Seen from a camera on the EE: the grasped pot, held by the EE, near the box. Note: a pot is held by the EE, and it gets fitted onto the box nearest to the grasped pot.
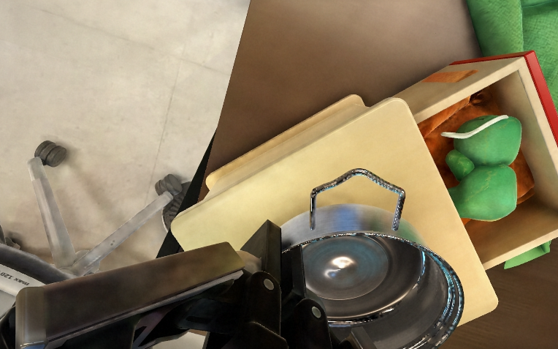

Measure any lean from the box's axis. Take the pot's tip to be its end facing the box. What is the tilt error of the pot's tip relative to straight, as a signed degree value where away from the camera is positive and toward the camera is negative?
-15°
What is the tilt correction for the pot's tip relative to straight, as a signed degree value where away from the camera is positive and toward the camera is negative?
+15°
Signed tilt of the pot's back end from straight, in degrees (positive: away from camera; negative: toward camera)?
+15°
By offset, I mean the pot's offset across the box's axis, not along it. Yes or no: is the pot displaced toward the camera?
Yes
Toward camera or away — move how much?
11.6 mm away from the camera.
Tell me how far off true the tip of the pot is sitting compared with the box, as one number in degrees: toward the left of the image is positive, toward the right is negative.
-6°
